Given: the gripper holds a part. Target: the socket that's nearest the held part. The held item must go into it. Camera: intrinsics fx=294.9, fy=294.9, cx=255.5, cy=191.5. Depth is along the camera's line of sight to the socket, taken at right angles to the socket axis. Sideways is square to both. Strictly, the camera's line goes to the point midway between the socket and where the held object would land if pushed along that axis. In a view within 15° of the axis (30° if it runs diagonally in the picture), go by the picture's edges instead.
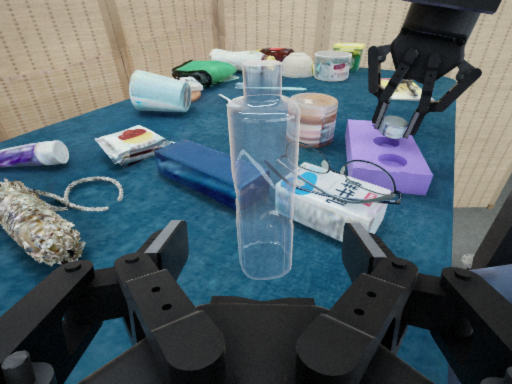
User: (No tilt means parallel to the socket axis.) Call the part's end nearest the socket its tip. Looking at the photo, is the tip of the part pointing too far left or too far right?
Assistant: It's pointing too far left.
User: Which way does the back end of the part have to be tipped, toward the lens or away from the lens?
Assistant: Away from the lens
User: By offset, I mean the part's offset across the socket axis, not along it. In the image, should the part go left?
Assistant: Yes
